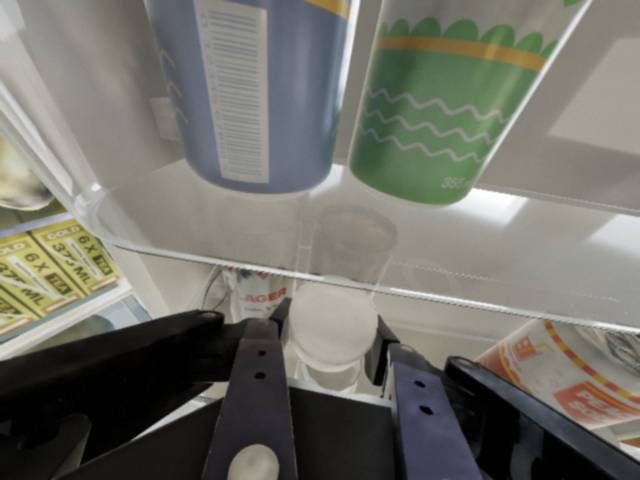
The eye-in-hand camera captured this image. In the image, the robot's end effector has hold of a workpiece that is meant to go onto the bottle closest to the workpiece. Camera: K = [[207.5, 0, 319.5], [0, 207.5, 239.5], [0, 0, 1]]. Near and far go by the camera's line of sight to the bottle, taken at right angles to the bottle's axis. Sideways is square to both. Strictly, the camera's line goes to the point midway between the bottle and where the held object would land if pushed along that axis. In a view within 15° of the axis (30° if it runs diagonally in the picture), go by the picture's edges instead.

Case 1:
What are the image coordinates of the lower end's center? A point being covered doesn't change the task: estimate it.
[329, 325]

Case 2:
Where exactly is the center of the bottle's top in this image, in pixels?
[333, 355]

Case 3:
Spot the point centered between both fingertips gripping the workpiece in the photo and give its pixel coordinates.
[328, 319]

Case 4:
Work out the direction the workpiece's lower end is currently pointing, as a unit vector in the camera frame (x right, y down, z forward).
[-0.09, 0.63, 0.77]

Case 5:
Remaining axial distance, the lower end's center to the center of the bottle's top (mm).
31.2 mm

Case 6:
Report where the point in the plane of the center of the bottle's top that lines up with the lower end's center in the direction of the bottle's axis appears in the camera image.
[320, 351]

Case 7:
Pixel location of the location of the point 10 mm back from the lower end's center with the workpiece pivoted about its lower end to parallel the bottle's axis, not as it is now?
[332, 315]

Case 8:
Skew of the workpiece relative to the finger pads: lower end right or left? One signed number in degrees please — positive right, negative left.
-1

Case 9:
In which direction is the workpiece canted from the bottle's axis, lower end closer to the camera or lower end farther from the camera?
farther
